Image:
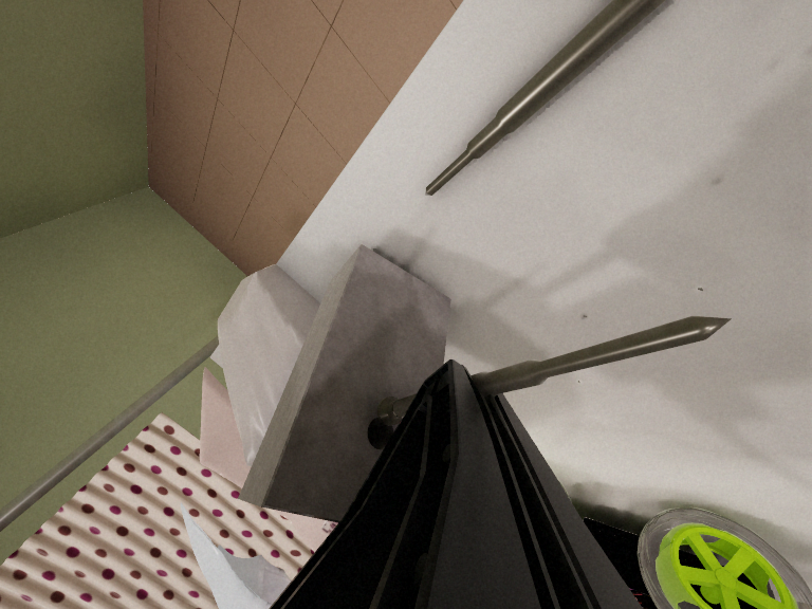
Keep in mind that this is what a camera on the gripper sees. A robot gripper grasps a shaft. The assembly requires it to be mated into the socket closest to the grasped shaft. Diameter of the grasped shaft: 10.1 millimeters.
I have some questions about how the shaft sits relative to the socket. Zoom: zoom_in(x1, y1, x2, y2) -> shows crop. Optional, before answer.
zoom_in(340, 350, 450, 460)
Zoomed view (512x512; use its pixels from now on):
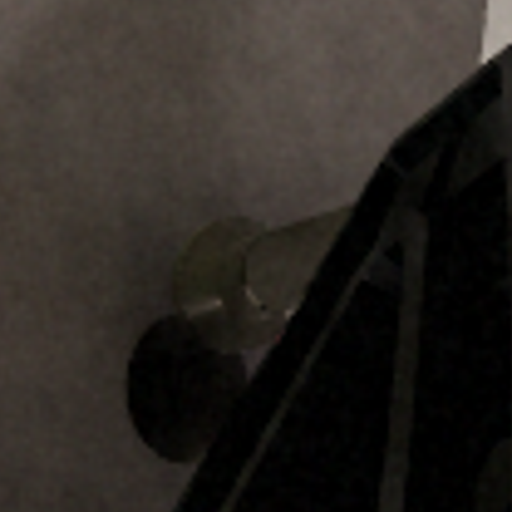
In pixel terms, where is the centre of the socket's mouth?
[188, 386]
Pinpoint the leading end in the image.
[227, 285]
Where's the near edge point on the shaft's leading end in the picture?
[169, 298]
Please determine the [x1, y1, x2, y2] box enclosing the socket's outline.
[125, 311, 248, 465]
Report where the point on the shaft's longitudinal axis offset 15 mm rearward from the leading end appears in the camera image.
[304, 264]
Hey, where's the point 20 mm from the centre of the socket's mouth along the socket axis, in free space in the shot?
[330, 359]
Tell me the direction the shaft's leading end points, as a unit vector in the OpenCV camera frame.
[-0.42, 0.39, 0.82]
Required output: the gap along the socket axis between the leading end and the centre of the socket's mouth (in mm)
5.5 mm
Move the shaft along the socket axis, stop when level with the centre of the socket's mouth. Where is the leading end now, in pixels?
[193, 295]
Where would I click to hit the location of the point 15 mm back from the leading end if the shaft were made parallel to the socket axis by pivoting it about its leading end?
[334, 255]
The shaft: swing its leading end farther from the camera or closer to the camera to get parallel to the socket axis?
Closer
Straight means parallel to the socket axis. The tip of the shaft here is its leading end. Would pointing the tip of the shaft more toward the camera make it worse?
No
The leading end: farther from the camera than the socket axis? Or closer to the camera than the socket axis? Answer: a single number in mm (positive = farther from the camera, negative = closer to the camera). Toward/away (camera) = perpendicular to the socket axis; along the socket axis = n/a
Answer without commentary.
2.0
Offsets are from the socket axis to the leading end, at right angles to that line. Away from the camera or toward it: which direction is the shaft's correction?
Toward the camera.
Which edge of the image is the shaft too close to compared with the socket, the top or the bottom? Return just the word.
top
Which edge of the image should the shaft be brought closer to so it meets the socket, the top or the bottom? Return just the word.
bottom
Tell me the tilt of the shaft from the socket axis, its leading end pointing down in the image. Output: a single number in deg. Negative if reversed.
-1
